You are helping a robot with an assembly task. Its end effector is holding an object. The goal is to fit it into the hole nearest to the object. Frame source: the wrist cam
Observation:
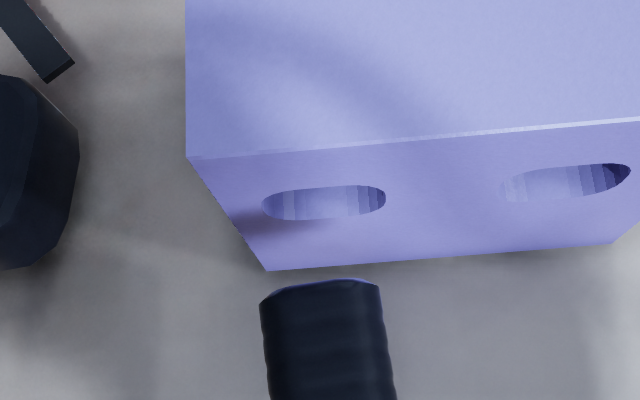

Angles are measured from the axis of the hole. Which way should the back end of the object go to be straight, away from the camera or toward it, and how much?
Away from the camera, 4.3 degrees.

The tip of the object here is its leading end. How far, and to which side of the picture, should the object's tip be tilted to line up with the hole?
4.6° to the right

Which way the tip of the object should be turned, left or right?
It should be turned to the right.

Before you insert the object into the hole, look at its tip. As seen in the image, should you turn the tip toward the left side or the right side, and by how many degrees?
The right side, 4.6 degrees

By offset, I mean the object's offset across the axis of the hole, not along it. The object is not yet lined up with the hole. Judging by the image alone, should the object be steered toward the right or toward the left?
Toward the right

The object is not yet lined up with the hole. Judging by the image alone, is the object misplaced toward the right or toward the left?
Toward the left

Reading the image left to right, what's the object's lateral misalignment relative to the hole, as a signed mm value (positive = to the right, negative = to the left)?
-3 mm

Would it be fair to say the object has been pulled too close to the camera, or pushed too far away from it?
pushed

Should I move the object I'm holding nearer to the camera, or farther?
I should move it nearer.
